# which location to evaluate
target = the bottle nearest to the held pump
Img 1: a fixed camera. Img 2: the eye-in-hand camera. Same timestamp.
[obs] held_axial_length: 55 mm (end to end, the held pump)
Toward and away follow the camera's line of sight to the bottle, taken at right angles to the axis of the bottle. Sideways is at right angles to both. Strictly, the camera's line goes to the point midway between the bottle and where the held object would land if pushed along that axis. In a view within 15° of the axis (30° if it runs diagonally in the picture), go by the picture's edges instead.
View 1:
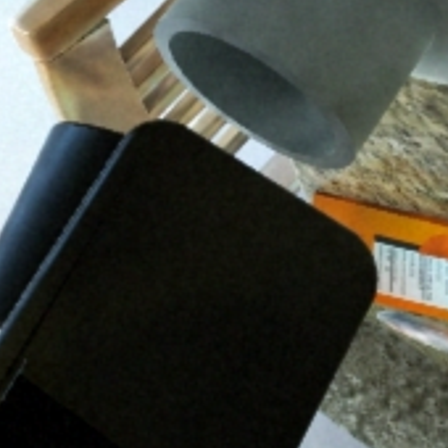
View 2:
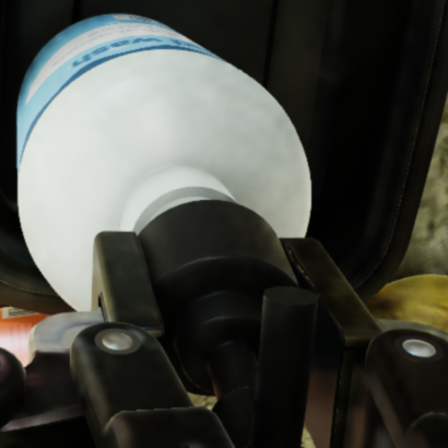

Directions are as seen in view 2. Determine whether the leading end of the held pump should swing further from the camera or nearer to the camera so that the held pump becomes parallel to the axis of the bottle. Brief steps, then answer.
If it were straight, the held pump would be seen about 22° from end-on
It's seen about 34° from end-on
Its rear end leans 34 - 22 = 12° further from the camera, so its leading end points nearer to the camera
Final answer: further
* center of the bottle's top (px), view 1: (247, 96)
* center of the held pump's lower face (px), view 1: (179, 181)
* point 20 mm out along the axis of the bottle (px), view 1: (130, 254)
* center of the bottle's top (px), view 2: (192, 247)
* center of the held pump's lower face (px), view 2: (204, 265)
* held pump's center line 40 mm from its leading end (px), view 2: (250, 423)
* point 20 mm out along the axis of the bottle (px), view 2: (214, 284)
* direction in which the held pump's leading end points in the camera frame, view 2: [0.00, -0.42, 0.91]
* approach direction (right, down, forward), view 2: [-0.03, -0.20, 0.98]
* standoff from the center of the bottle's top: 11.4 mm
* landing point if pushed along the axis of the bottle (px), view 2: (192, 245)
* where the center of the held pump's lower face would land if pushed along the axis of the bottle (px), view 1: (244, 94)
